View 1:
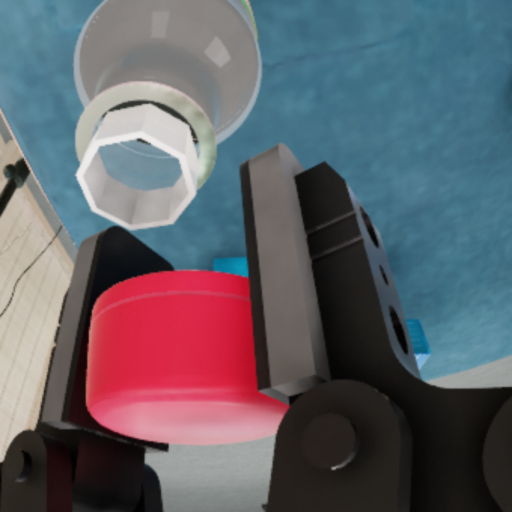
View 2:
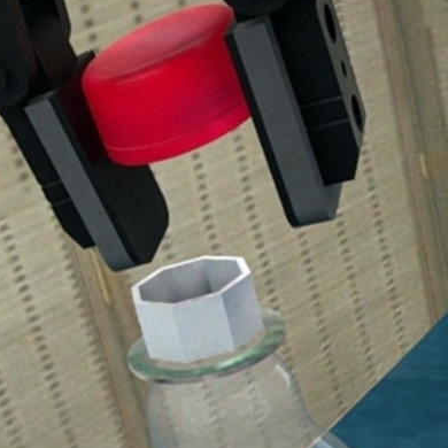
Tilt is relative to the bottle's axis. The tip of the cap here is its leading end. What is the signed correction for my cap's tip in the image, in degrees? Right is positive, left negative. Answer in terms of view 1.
3°
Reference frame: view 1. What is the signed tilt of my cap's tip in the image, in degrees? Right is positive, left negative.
-3°
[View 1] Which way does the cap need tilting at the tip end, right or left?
Right
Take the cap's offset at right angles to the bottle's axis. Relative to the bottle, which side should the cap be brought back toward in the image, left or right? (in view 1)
Left
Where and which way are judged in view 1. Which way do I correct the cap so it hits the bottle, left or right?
left
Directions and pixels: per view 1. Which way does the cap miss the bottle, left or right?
right
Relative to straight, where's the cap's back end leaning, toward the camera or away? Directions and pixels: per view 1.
It's leaning away from the camera.
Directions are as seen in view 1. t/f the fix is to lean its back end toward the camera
true
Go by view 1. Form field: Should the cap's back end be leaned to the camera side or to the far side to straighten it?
The back end should be leaned 11° to the camera side.
